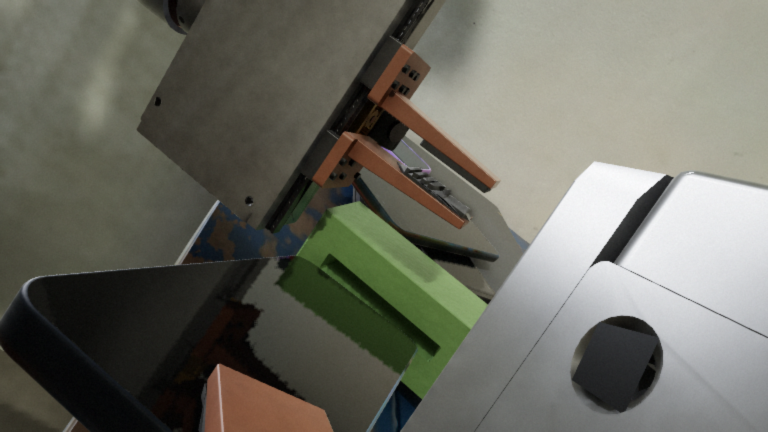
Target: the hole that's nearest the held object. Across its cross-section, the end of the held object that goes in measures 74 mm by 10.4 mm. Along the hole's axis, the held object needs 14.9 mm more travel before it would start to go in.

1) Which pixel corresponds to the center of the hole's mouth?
[378, 306]

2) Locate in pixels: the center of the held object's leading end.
[354, 307]

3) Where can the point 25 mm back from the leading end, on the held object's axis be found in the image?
[340, 314]

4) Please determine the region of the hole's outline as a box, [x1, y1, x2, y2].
[318, 252, 441, 363]

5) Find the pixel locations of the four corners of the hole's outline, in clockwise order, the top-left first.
[329, 252], [441, 347], [428, 363], [318, 268]

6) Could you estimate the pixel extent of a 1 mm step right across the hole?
1.8

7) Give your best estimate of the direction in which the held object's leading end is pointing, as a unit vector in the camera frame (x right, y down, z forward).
[0.19, 0.05, 0.98]

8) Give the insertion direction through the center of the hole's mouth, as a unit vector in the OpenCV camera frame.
[0.34, -0.12, 0.93]

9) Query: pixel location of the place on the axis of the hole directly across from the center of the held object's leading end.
[367, 315]

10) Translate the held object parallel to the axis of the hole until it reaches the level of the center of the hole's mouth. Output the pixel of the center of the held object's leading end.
[365, 299]

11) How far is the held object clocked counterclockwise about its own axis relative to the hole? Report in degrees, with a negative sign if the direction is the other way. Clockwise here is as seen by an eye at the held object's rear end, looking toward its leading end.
2.6

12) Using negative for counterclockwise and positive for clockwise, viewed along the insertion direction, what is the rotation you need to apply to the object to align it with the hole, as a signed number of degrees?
+2.6°

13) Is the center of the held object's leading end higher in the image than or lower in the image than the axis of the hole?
higher

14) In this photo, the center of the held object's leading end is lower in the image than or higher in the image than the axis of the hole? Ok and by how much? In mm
higher, 3.3 mm

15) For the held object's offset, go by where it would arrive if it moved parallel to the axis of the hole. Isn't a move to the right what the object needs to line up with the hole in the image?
Yes

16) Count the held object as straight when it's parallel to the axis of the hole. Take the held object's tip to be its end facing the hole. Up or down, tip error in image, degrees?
Down 9.6°

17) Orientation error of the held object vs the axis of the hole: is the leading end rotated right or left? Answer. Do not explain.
left
